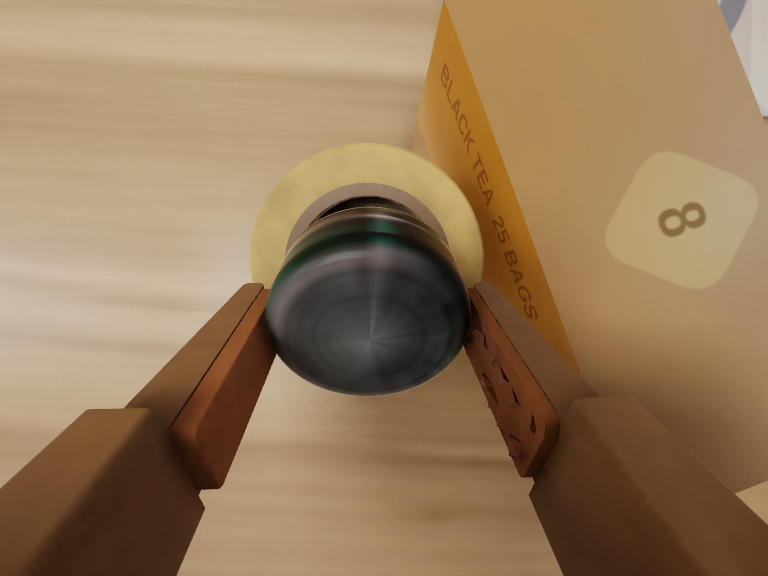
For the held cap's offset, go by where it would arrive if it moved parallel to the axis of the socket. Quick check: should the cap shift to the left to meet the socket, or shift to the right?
It should shift to the left.

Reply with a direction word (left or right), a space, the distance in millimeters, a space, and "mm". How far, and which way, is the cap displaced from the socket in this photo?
right 0.6 mm

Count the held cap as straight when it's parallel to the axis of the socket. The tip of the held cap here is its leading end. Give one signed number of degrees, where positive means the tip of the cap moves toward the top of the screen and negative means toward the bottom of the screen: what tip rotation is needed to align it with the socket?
-20

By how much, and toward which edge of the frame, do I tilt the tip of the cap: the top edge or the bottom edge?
20° toward the bottom edge

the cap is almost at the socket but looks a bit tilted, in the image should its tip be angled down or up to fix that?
its tip should be angled down.
